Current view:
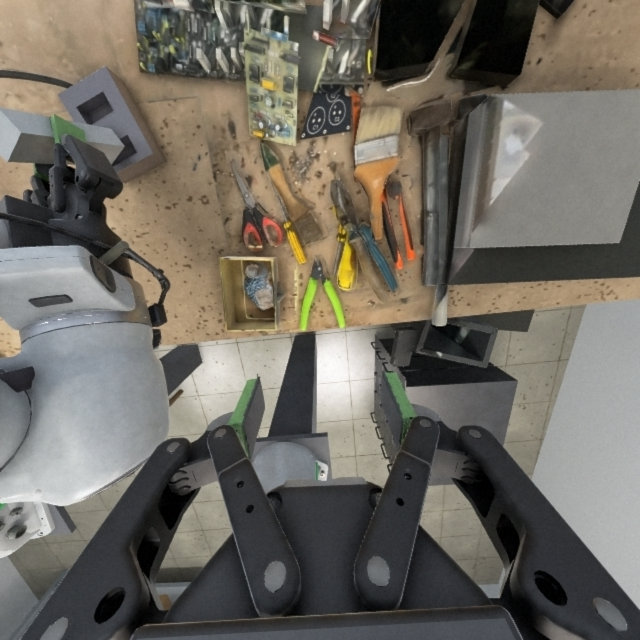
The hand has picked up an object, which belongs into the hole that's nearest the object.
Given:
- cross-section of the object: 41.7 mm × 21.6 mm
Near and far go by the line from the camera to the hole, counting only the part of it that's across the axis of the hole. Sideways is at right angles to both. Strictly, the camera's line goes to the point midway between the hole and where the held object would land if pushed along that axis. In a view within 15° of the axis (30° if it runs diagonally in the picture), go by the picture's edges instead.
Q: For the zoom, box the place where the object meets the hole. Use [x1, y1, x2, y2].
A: [0, 10, 200, 210]
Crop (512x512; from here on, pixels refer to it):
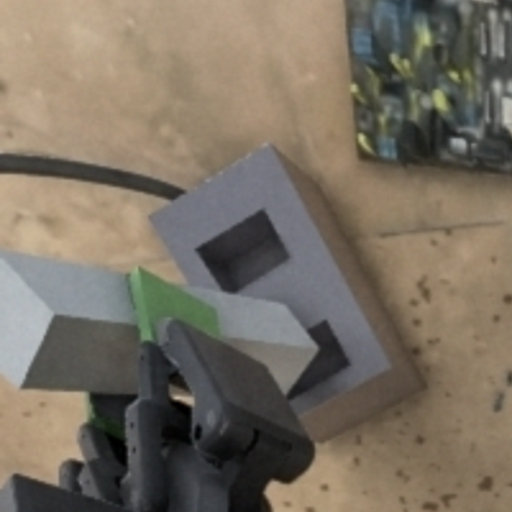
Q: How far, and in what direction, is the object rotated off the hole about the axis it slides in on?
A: 8 degrees counterclockwise
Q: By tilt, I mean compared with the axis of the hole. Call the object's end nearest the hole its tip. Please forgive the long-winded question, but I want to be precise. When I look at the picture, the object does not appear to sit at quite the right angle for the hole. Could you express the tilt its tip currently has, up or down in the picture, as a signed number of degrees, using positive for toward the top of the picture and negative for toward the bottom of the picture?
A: +17°
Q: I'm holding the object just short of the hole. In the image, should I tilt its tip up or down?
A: Down
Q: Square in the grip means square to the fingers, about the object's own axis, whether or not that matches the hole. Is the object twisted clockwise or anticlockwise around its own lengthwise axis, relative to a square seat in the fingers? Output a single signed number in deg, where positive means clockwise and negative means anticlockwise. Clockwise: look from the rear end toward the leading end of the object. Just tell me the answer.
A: -3
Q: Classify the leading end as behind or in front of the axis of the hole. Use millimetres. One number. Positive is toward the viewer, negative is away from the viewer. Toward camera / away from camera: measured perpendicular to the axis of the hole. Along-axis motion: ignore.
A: -2.8
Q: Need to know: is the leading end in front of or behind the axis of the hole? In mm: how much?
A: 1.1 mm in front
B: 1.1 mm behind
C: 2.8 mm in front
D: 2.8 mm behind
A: D
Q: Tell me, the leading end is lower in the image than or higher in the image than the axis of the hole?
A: Lower
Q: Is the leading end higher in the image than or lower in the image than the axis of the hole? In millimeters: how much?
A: Lower, 2.5 mm
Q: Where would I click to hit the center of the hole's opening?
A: [306, 361]
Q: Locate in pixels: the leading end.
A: [282, 355]
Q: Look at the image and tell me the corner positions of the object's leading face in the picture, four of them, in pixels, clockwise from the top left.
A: [284, 304], [321, 350], [280, 401], [244, 359]
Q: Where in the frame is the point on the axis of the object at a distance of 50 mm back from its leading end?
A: [180, 343]
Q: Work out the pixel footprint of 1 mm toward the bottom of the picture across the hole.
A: 2.0
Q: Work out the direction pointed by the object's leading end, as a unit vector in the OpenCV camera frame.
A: [0.13, -0.53, 0.84]
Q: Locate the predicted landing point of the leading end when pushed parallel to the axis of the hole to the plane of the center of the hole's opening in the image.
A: [300, 363]
